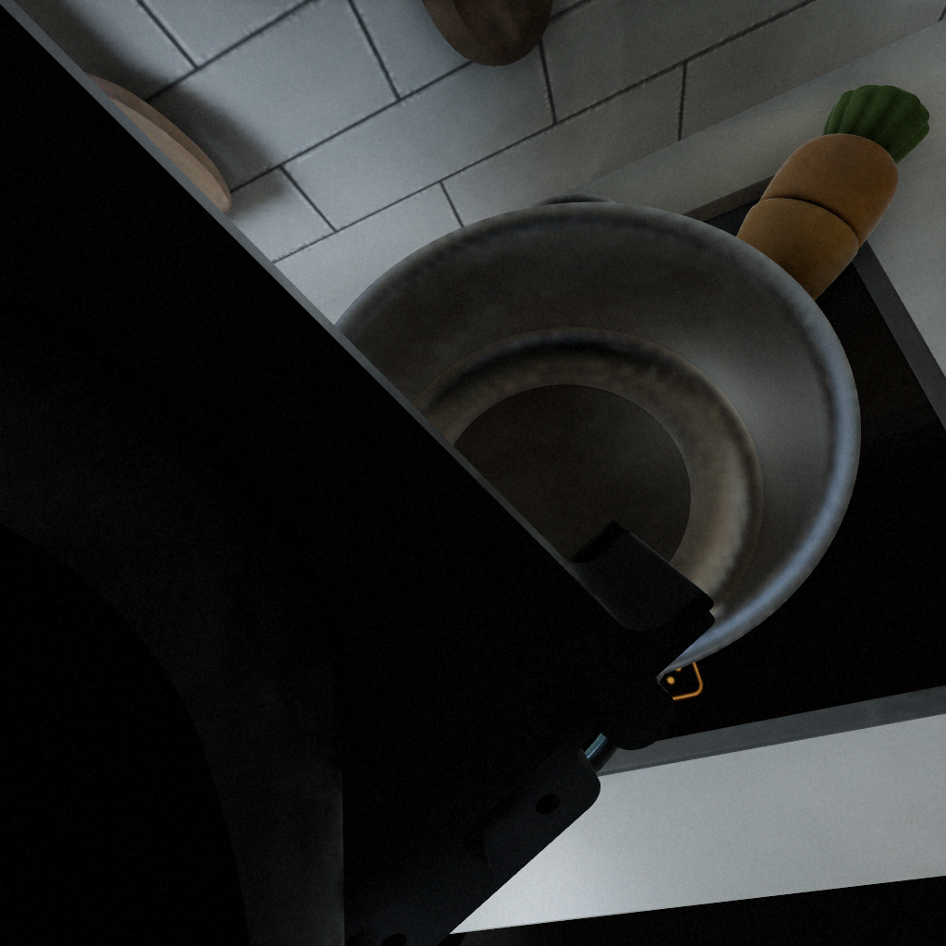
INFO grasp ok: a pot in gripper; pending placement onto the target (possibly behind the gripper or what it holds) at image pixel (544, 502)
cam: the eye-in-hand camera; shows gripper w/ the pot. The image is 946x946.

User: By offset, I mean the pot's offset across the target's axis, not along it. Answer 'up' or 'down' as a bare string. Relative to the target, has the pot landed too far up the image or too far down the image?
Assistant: down
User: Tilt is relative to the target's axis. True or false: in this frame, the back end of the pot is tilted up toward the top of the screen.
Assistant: True
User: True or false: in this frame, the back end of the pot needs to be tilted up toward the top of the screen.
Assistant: False
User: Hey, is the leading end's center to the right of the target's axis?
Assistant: Yes
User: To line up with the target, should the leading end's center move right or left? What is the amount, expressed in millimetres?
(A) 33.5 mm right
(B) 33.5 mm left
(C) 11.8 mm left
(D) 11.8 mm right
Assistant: C
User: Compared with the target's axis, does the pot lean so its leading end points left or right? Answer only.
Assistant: Left
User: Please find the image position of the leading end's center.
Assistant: (557, 488)
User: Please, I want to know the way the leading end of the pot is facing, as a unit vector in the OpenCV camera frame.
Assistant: [0.21, 0.43, 0.88]
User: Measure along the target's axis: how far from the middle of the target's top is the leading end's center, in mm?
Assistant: Can't tell exactly when looking along the axis: roughly 36 to 58 mm. A look from the side would help.
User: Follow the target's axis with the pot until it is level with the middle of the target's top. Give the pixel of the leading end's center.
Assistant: (575, 509)
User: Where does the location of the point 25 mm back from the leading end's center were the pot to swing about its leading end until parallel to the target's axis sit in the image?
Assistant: (542, 471)
